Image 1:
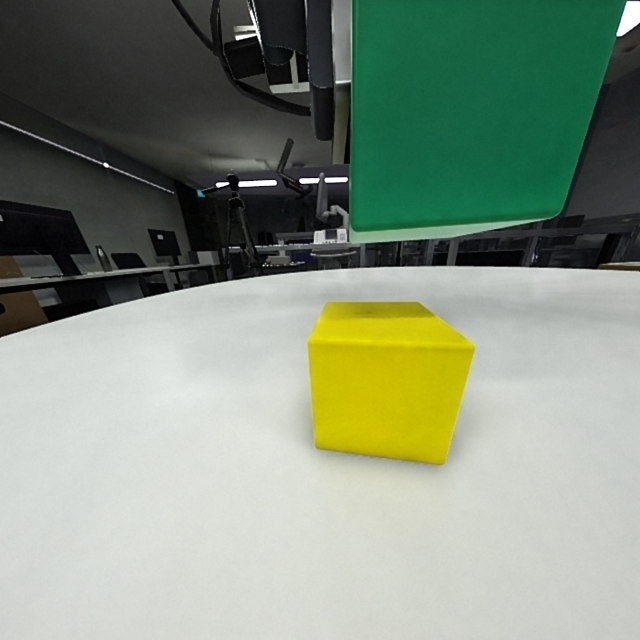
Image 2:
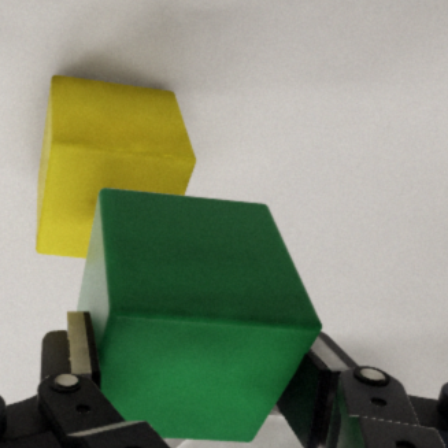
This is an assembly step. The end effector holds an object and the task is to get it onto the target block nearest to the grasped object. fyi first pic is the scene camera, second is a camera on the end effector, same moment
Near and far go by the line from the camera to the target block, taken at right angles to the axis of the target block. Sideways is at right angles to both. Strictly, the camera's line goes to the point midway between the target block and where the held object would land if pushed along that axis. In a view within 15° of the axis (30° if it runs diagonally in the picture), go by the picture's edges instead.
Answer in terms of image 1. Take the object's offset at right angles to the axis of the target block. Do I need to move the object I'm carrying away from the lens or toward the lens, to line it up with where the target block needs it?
I need to move it toward the lens.
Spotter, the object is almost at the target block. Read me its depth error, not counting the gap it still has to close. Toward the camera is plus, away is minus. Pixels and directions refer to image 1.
-8.6 mm
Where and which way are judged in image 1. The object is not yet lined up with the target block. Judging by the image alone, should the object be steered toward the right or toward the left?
Toward the left
